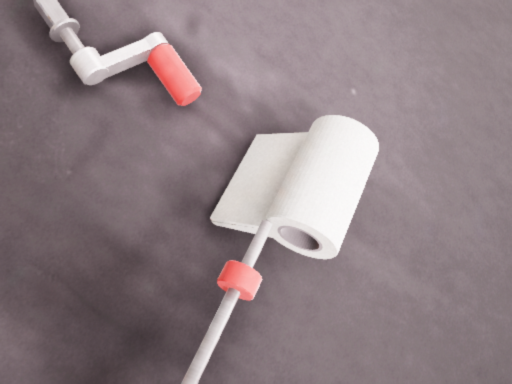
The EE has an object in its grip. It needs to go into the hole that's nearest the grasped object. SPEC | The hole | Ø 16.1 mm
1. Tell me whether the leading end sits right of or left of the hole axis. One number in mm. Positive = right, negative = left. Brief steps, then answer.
Leading end at (268, 221), hole at (299, 238)
Gap along the axis ≈ 2.4 mm
Pushed straight in, it lands at (270, 216)
Its miss has a component of 35.8 px left
Scale that way ≈ 2.62 px/mm
Offset = 35.8 / 2.62 = 13.7 mm
Final answer: -13.7

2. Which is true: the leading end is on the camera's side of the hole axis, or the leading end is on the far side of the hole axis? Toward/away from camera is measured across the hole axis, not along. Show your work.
Leading end at (268, 221), hole at (299, 238)
Gap along the axis ≈ 2.4 mm
Pushed straight in, it lands at (270, 216)
Its miss has a component of 8.0 px towards the camera
Scale that way ≈ 0.99 px/mm
Offset = 8.0 / 0.99 = 8.1 mm
Final answer: camera's side

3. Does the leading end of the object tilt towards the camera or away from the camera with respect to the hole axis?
away

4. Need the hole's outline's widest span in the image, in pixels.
42 px

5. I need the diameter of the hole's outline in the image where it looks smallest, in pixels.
15 px

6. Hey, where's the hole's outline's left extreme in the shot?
(280, 230)

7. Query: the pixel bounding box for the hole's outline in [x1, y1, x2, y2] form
[280, 227, 319, 249]

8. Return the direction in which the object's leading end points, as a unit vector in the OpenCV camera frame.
[0.41, -0.79, 0.46]

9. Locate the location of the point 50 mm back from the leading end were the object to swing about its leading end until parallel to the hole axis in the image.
(205, 349)
